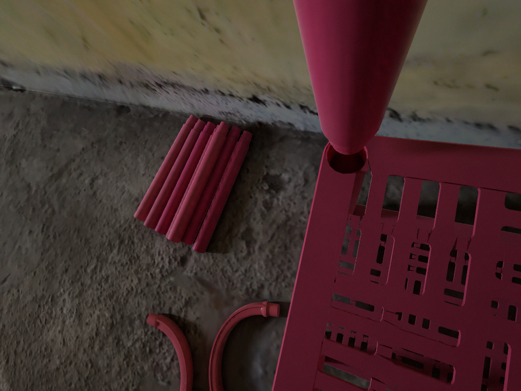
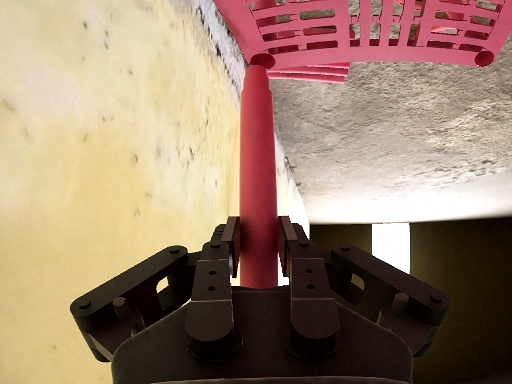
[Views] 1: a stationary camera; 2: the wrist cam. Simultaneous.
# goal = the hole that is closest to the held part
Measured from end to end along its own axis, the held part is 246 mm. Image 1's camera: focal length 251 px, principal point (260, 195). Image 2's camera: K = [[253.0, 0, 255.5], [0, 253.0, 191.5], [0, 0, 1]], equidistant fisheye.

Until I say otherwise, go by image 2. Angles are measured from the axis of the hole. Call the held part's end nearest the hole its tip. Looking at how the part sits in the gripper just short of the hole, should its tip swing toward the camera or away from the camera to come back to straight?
Its tip should swing 2° toward the camera.
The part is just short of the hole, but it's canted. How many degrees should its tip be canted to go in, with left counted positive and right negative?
-3°
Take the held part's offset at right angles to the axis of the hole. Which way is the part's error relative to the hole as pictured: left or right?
Left
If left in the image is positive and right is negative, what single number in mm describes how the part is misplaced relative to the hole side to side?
+5 mm
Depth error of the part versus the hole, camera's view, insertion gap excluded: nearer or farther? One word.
farther
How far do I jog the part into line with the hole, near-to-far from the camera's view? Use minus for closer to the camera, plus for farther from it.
-2 mm
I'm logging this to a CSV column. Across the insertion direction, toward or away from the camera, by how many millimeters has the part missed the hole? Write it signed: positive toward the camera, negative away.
-2
